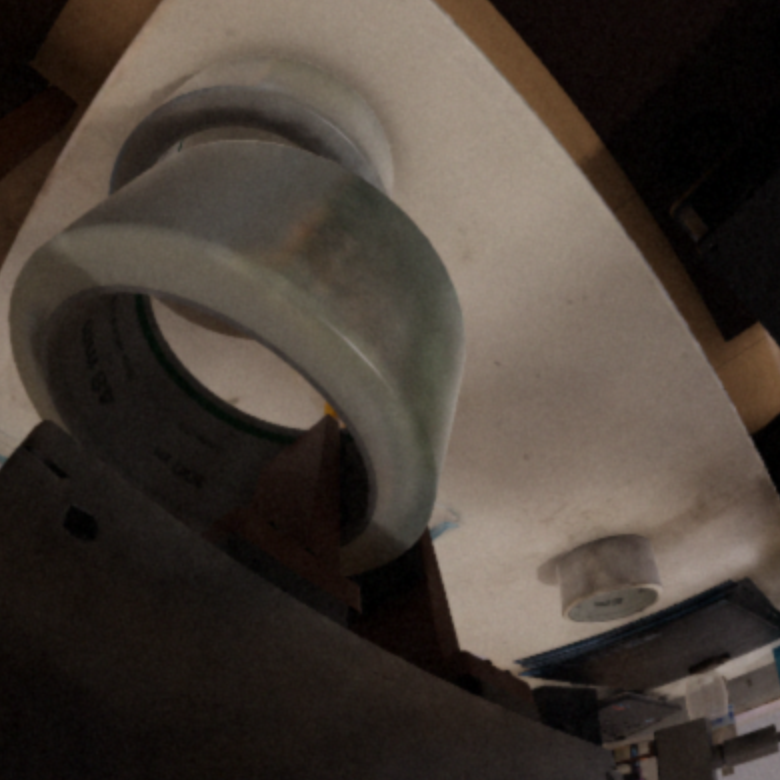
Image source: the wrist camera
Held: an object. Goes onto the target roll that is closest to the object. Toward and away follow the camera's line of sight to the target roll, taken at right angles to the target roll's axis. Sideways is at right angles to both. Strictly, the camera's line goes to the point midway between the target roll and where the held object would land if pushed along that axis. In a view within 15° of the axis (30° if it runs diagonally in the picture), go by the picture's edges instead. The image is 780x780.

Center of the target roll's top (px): (242, 231)
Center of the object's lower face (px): (270, 326)
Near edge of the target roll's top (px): (290, 97)
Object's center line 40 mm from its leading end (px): (203, 428)
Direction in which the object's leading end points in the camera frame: [0.27, -0.56, 0.78]
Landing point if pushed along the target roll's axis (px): (297, 235)
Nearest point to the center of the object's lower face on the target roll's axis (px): (202, 320)
